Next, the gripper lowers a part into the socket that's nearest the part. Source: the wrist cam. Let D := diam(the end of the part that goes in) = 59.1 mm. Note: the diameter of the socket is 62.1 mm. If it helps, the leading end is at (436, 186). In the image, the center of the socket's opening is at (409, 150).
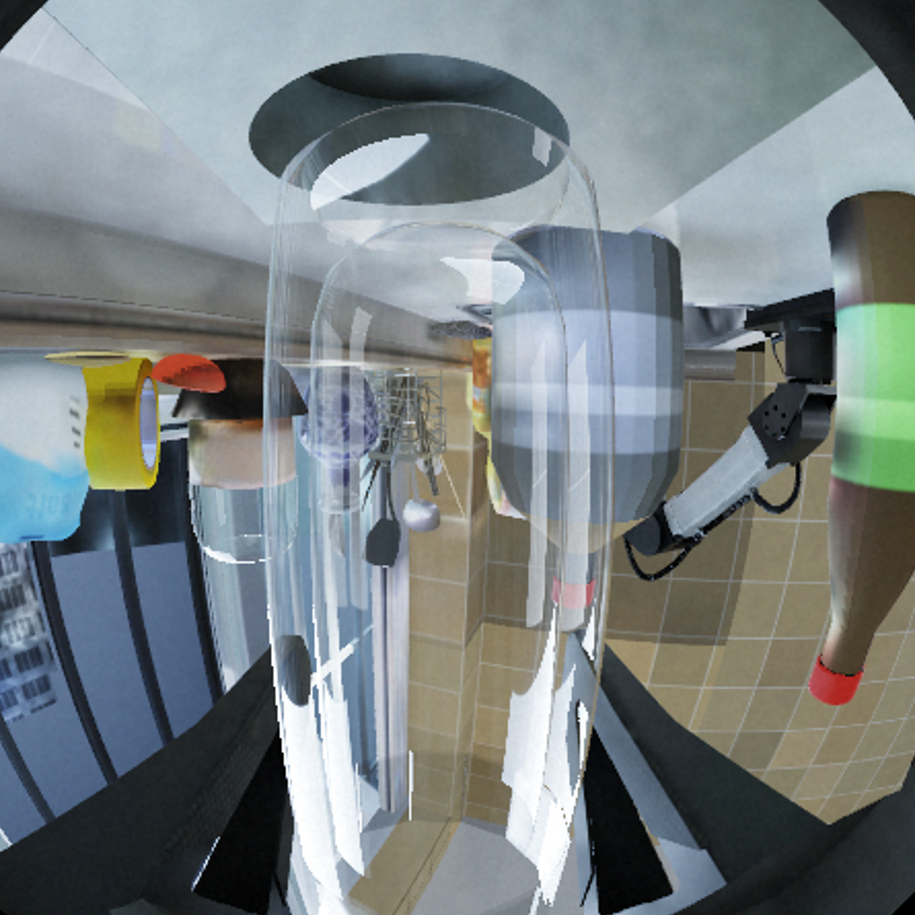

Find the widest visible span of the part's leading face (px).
281

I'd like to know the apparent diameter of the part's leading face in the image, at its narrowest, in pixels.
145

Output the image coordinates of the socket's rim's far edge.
(412, 205)

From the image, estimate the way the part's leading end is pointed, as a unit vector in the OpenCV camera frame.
[0.00, -1.00, 0.04]

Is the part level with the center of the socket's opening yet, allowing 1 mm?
no

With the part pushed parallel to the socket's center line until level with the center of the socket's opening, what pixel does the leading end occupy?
(435, 151)

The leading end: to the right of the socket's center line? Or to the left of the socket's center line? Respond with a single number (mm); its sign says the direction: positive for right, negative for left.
5.2

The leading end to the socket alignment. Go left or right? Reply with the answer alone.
left

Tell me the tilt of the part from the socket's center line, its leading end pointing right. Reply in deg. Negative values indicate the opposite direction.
-1

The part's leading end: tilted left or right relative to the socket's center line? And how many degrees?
1 deg left

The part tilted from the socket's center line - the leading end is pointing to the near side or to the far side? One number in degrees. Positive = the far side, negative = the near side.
7

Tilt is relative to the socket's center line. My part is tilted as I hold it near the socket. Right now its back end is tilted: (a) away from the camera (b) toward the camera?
b
